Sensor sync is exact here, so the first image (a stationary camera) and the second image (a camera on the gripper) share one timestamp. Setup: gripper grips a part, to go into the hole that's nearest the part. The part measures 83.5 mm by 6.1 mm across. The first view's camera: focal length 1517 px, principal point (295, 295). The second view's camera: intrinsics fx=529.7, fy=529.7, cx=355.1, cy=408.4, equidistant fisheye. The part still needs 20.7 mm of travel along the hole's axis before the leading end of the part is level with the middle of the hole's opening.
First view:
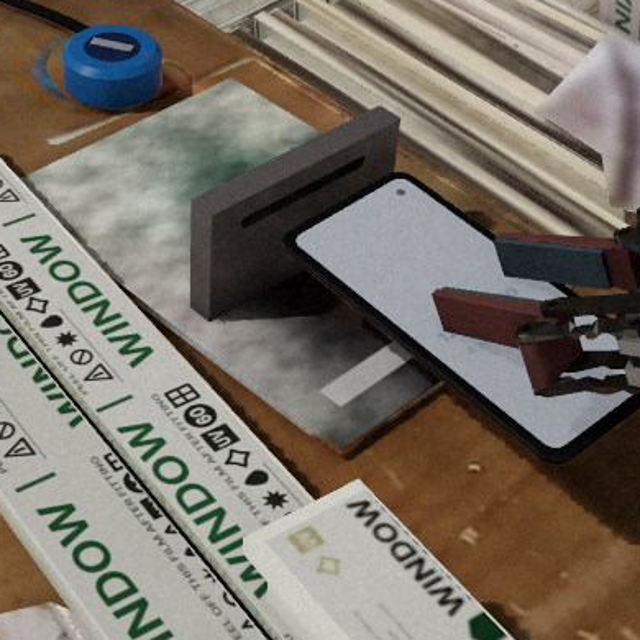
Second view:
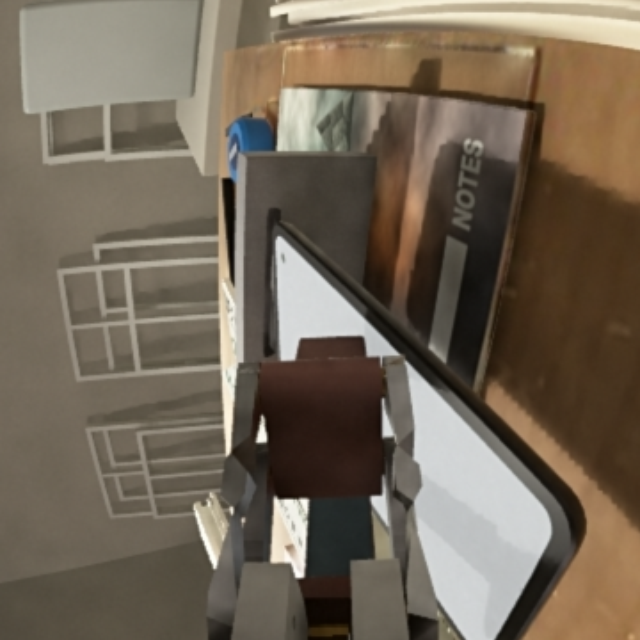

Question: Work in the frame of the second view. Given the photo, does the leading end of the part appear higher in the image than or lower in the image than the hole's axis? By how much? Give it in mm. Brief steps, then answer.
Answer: Leading end at (279, 297), hole at (271, 286)
Gap along the axis ≈ 20.7 mm
Pushed straight in, it lands at (266, 281)
Its miss has a component of 5.7 px up in the image
Scale that way ≈ 1.76 px/mm
Offset = 5.7 / 1.76 = 3.2 mm
Answer: 3.2 mm higher

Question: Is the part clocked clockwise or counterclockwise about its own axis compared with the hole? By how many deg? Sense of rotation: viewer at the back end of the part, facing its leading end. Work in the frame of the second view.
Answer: 5° counterclockwise

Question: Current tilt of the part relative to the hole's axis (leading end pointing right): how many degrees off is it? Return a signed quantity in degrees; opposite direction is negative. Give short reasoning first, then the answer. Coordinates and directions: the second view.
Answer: Leading end at (279, 297)
50 mm back along its center line: (322, 350)
If it were straight, that would be at (319, 346)
The difference has a component of 2.2 px right
At about 2.35 px/mm, that's 2.2 / 2.35 = 0.9 mm
Its back end leans asin(0.9 / 50) = 1° that way, so its leading end points left
Answer: -1

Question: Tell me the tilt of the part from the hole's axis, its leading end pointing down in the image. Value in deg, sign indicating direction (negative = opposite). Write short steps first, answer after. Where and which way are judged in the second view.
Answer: Leading end at (279, 297)
50 mm back along its center line: (322, 350)
If it were straight, that would be at (319, 346)
The difference has a component of 4.6 px down in the image
At about 2.09 px/mm, that's 4.6 / 2.09 = 2.2 mm
Its back end leans asin(2.2 / 50) = 3° that way, so its leading end points up in the image
Answer: -3
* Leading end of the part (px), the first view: (338, 204)
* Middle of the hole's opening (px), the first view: (304, 191)
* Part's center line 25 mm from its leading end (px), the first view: (372, 231)
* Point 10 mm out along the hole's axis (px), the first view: (318, 200)
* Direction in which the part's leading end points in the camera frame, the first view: [-0.65, -0.54, 0.53]
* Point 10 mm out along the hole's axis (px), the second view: (277, 293)
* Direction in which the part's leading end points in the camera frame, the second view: [-0.45, -0.59, 0.67]
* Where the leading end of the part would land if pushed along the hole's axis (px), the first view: (309, 185)
